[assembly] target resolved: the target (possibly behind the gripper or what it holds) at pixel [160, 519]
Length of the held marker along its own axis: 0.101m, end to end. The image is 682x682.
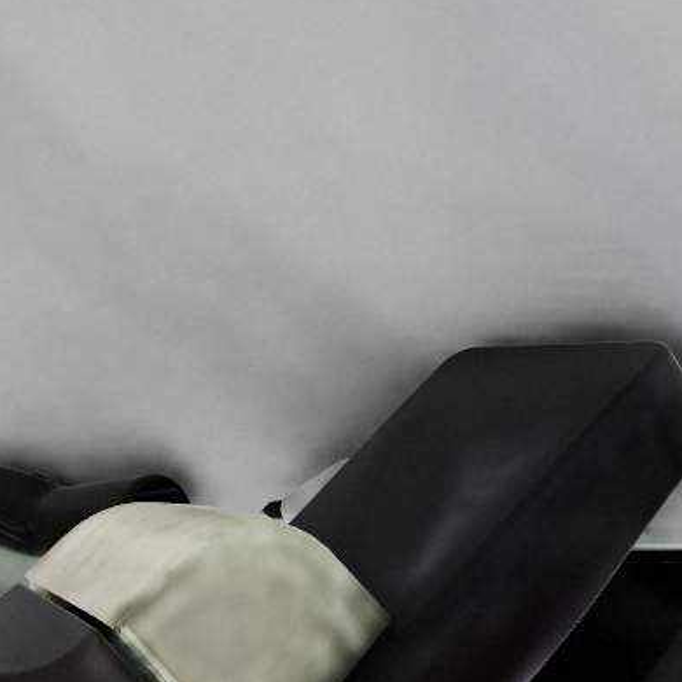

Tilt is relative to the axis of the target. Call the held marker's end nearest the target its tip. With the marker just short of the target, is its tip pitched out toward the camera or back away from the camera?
Back away from the camera
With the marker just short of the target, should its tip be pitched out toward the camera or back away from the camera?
Out toward the camera
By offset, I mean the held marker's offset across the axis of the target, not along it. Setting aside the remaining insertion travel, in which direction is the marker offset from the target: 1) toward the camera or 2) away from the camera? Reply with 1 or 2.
2
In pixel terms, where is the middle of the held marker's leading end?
(260, 511)
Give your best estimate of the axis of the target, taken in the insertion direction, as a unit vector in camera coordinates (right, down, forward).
[-0.72, 0.17, 0.67]
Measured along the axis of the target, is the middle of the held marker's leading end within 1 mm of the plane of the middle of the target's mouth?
No
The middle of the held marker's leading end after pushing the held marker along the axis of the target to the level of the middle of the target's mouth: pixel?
(183, 518)
